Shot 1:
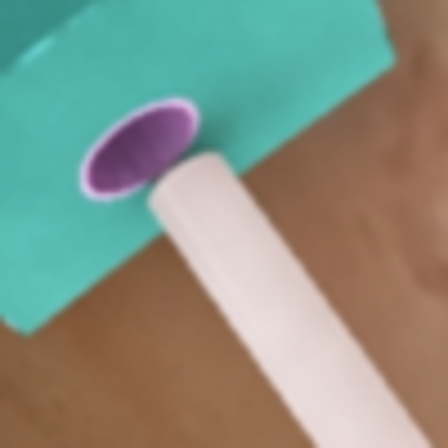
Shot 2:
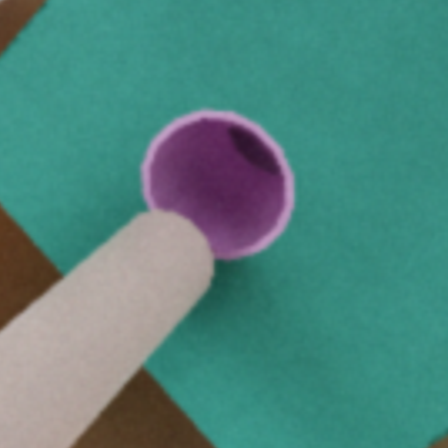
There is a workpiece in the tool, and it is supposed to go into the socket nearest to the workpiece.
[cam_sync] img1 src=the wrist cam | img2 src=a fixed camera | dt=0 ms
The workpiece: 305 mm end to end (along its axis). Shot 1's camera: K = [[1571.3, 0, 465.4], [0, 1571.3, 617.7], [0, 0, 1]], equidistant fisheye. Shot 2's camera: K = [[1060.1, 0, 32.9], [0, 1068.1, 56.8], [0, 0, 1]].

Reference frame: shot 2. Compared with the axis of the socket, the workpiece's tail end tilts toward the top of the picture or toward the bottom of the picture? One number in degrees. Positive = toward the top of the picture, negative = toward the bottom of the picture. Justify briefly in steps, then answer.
Leading end at [166, 257]
20 mm back along its center line: [89, 335]
If it were straight, that would be at [87, 338]
The difference has a component of 3.6 px toward the top of the picture
At about 9.91 px/mm, that's 3.6 / 9.91 = 0.4 mm
Its tail end leans asin(0.4 / 20) = 1° that way, so its leading end points toward the bottom of the picture
So: +1
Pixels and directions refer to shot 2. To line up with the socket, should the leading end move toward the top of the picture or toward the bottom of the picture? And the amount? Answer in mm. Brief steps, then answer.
Leading end at [166, 257], socket at [215, 186]
Gap along the axis ≈ 2.7 mm
Pushed straight in, it lands at [175, 247]
Its miss has a component of 69.0 px toward the bottom of the picture
Scale that way ≈ 8.65 px/mm
Offset = 69.0 / 8.65 = 8.0 mm
So: up, 8.0 mm
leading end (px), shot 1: [185, 181]
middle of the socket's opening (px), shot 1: [140, 150]
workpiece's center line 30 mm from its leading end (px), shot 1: [319, 368]
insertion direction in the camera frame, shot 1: [-0.58, -0.80, 0.12]
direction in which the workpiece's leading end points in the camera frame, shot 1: [-0.57, -0.81, 0.14]
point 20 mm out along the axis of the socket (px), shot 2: [143, 256]
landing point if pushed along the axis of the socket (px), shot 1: [173, 165]
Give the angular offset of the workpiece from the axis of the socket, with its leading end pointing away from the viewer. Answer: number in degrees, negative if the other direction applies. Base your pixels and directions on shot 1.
+1
